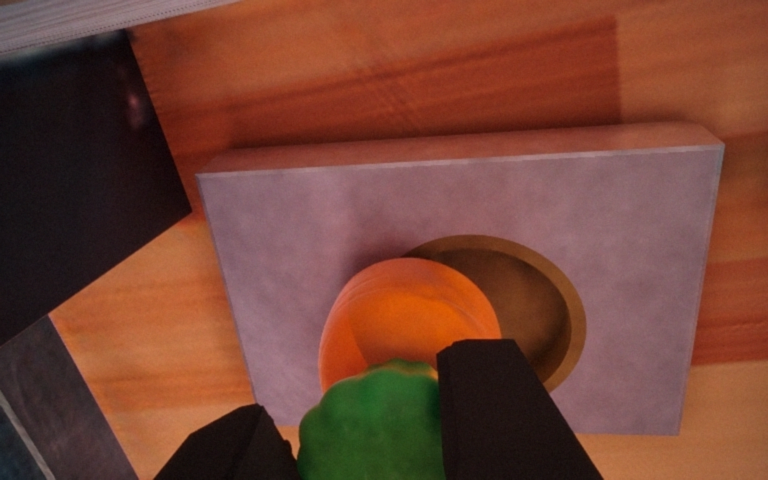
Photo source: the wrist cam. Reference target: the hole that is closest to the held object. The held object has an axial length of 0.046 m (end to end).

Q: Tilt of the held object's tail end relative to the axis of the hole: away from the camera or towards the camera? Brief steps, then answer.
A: Leading end at (412, 337)
30 mm back along its center line: (399, 420)
If it were straight, that would be at (394, 442)
The difference has a component of 20.1 px towards the camera
At about 4.38 px/mm, that's 20.1 / 4.38 = 4.6 mm
Its tail end leans asin(4.6 / 30) = 9° that way, so its leading end points away from the camera
Answer: Towards
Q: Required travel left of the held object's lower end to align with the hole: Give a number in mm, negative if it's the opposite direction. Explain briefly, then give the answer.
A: Leading end at (412, 337), hole at (472, 331)
Gap along the axis ≈ 5.7 mm
Pushed straight in, it lands at (414, 322)
Its miss has a component of 58.8 px left
Scale that way ≈ 4.48 px/mm
Offset = 58.8 / 4.48 = 13.1 mm
Answer: -13.1
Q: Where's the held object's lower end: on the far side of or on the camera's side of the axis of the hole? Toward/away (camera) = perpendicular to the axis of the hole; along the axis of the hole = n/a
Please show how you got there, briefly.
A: Leading end at (412, 337), hole at (472, 331)
Gap along the axis ≈ 5.7 mm
Pushed straight in, it lands at (414, 322)
Its miss has a component of 3.2 px towards the camera
Scale that way ≈ 3.67 px/mm
Offset = 3.2 / 3.67 = 0.9 mm
Answer: Camera's side
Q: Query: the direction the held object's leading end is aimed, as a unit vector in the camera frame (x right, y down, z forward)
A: [0.12, -0.31, 0.94]
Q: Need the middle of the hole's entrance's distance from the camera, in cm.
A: 13.1 cm
